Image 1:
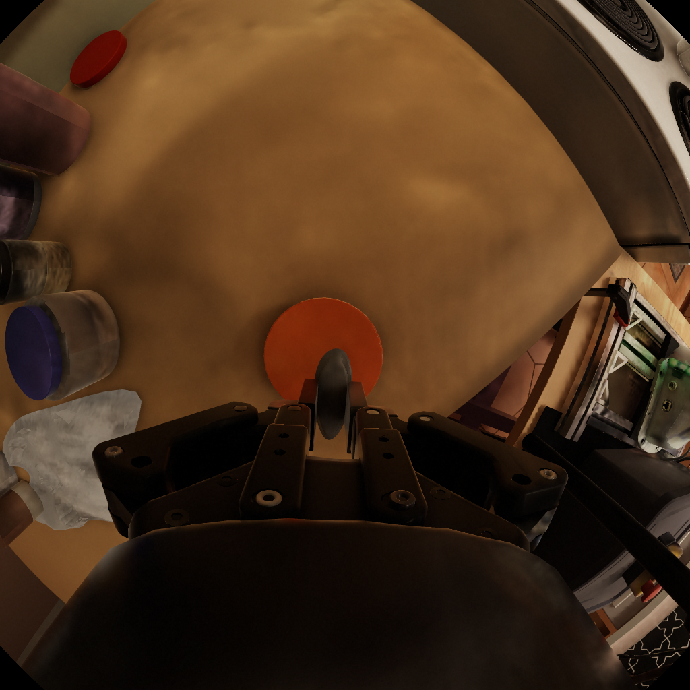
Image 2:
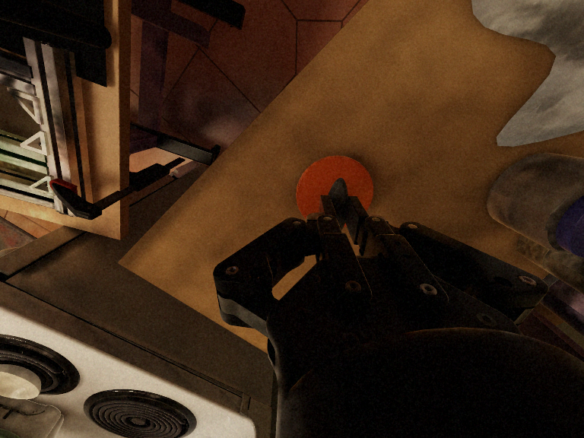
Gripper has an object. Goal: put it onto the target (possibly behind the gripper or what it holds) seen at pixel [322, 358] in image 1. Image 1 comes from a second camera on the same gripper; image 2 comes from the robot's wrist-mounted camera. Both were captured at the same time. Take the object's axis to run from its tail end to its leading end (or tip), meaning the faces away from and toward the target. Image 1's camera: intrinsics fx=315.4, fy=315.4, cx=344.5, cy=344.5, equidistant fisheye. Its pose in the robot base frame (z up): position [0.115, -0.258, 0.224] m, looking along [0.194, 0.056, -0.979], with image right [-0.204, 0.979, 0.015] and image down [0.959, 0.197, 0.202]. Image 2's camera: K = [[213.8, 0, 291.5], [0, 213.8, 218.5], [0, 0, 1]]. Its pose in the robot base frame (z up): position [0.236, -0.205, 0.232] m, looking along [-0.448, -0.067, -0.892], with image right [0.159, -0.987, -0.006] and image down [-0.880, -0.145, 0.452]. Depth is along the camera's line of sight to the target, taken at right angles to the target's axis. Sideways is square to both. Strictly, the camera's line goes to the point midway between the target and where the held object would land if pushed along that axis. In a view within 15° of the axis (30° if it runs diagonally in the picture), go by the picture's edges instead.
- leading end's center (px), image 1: (332, 396)
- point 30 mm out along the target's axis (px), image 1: (319, 372)
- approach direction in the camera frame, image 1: [-0.01, -0.20, 0.98]
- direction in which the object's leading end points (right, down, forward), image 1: [-0.02, -0.22, 0.97]
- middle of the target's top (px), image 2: (334, 196)
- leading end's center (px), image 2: (336, 208)
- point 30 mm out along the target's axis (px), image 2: (340, 208)
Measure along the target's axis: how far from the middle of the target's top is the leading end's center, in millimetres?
Unclear from this far: about 43 to 64 mm. A closer look would help.
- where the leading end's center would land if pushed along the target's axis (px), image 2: (327, 189)
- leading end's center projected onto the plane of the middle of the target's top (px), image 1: (334, 370)
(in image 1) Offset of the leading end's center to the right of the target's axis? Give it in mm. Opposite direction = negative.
8.4
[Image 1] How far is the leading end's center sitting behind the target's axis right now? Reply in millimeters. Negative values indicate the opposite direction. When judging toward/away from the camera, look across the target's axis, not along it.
6.6
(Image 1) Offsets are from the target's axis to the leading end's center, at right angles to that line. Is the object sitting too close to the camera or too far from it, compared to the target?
Too far
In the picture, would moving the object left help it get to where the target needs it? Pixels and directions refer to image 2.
No
